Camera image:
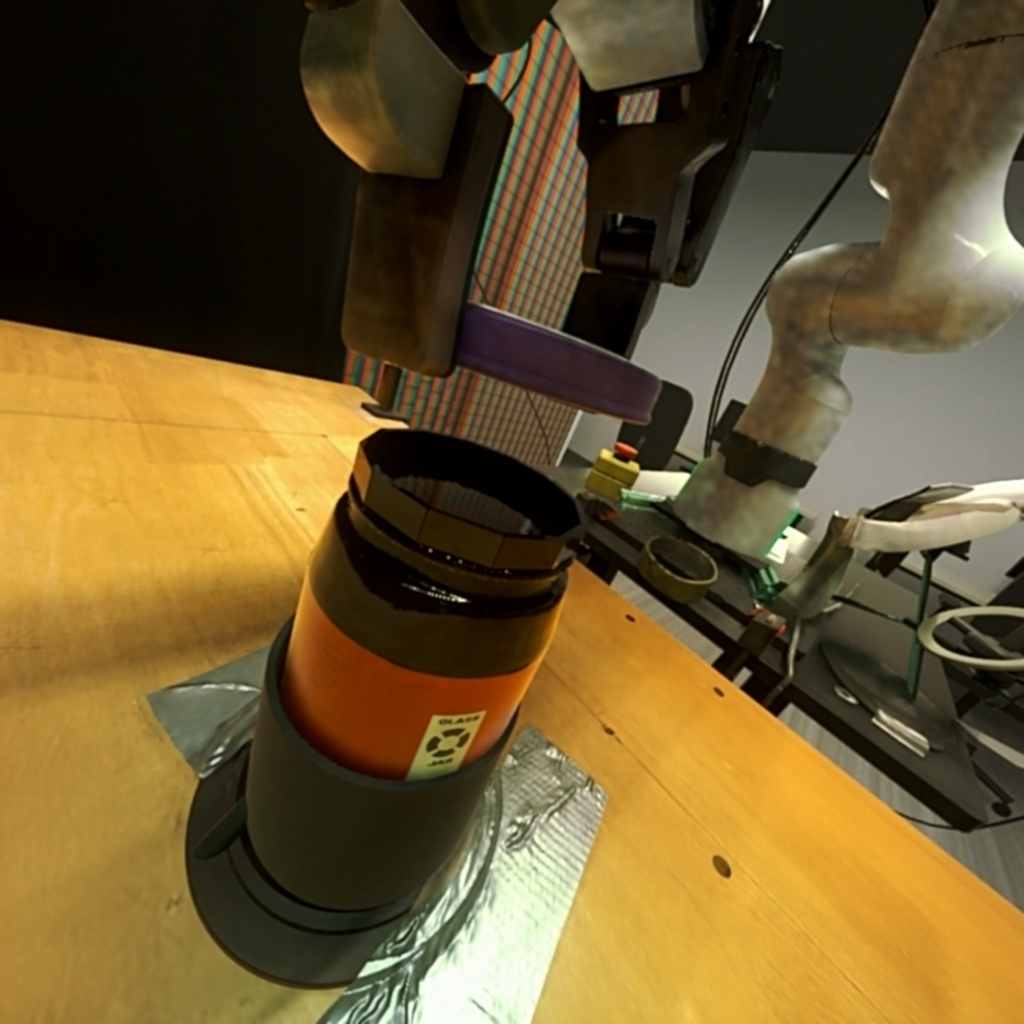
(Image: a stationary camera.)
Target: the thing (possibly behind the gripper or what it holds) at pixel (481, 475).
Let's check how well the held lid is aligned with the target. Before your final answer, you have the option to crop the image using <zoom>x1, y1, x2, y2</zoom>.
<zoom>210, 80, 700, 570</zoom>
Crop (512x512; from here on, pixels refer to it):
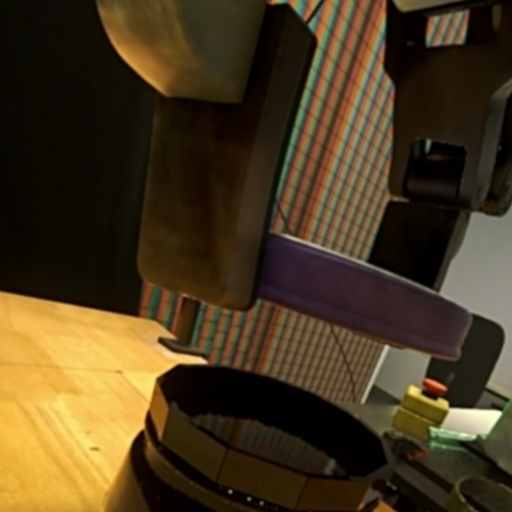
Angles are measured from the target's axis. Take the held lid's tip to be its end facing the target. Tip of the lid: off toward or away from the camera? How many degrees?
Toward, 3°
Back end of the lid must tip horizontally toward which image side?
Right
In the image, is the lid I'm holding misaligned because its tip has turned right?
Yes
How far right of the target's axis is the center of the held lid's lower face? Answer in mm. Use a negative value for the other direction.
-1.3
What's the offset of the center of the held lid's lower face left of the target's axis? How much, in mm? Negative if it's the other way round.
1.3
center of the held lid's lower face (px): (316,309)
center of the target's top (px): (283,413)
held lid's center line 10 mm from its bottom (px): (330,263)
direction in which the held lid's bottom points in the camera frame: [-0.31, 0.89, 0.34]
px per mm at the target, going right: 4.1
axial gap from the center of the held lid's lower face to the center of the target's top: 25.5 mm
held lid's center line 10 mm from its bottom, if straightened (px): (333,264)
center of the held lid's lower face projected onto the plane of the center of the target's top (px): (279,408)
